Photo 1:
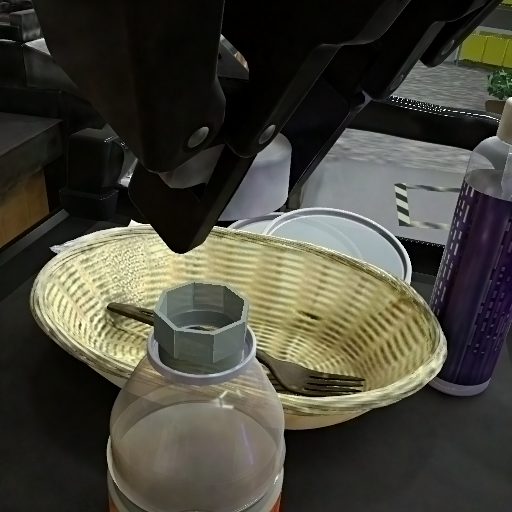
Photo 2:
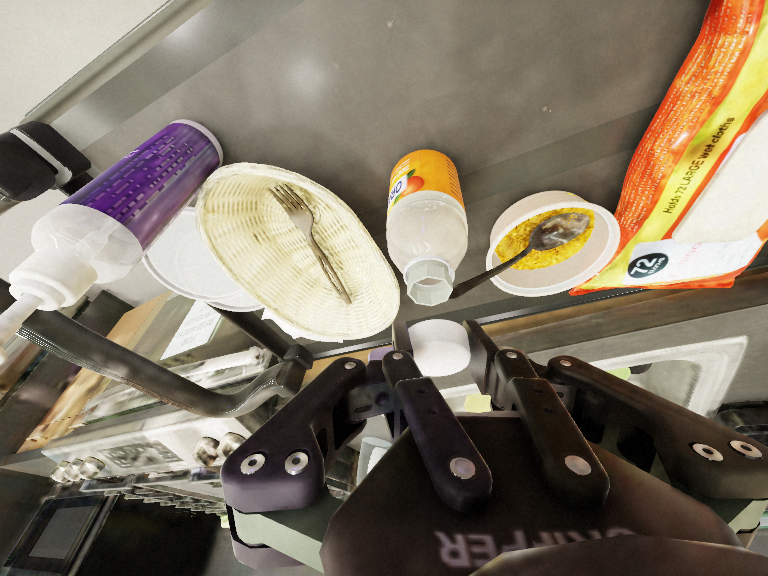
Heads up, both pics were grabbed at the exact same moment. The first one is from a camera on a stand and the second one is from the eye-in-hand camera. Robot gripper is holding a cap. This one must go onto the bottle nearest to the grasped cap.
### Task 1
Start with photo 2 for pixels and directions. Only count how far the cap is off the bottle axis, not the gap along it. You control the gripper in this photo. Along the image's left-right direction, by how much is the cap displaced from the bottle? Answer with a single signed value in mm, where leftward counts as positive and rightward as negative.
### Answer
-0.9 mm
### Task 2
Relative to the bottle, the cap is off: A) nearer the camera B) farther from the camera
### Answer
A
